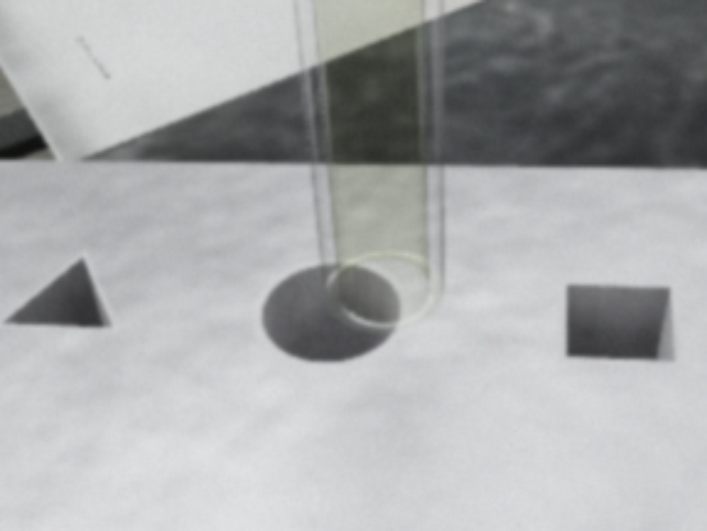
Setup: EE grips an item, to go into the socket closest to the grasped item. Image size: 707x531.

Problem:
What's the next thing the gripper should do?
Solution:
Move the item 5.0 mm left and 8.0 mm to the far side. Then push it straight in.
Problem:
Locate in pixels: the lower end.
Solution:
(384, 291)
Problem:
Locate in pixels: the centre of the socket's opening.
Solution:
(331, 311)
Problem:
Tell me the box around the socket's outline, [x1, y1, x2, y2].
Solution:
[261, 264, 400, 362]
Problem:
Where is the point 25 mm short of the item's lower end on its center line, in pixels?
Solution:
(370, 36)
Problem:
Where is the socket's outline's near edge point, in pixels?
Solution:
(333, 362)
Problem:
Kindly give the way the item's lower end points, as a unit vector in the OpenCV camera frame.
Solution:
[0.11, 0.64, 0.76]
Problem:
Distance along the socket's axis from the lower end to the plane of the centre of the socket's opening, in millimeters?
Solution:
9.7 mm
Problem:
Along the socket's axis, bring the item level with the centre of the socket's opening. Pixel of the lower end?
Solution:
(388, 366)
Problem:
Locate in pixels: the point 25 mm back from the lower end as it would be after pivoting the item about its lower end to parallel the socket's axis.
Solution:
(370, 36)
